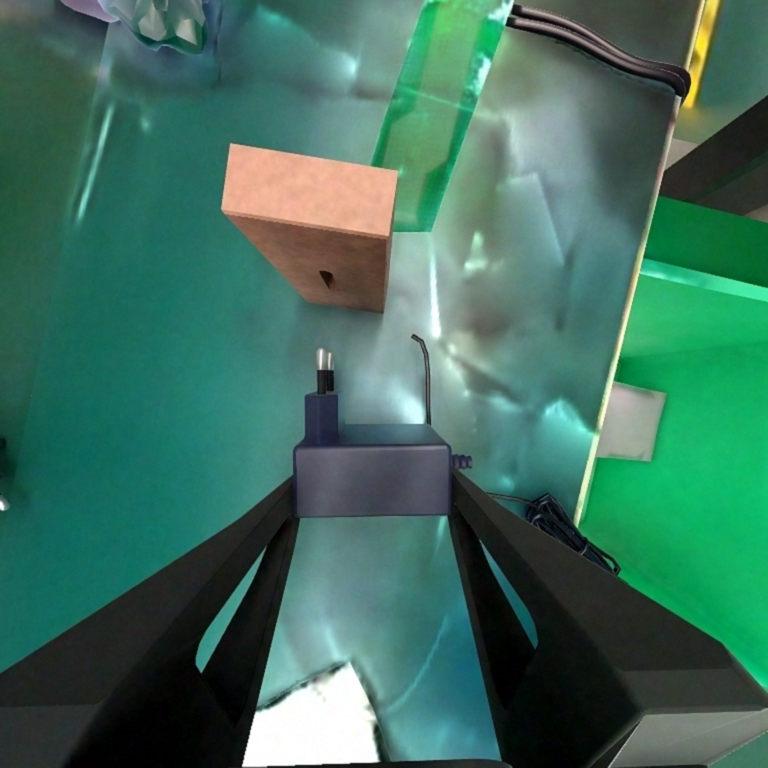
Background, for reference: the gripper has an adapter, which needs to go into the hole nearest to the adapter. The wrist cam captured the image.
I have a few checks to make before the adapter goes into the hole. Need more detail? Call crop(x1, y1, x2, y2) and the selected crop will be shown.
crop(100, 200, 460, 560)
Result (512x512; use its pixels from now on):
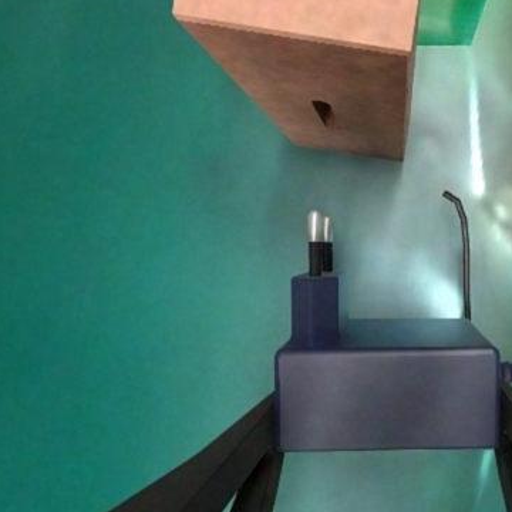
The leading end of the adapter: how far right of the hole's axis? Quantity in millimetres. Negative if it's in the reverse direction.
2.4
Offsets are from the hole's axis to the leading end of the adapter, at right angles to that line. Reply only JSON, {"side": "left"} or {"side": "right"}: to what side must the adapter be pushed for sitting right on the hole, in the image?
{"side": "left"}
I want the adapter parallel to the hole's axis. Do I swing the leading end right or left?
Right
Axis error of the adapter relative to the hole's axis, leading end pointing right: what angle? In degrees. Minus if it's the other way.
-9
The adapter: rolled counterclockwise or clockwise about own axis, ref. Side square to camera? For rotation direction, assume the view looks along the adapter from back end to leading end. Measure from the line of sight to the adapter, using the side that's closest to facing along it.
Counterclockwise
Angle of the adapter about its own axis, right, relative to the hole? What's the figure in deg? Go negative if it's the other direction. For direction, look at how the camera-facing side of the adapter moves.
0
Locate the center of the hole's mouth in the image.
(327, 116)
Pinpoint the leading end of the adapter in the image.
(321, 213)
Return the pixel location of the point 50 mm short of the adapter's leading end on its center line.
(323, 371)
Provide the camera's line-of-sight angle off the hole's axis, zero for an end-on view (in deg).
72 deg
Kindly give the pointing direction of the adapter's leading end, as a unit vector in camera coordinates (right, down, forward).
[0.00, -1.00, -0.04]
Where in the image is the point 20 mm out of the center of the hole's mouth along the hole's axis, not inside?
(318, 179)
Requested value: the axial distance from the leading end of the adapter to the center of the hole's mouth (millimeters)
30.3 mm
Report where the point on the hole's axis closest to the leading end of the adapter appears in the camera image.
(313, 212)
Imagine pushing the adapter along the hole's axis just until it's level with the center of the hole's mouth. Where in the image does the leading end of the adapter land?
(335, 116)
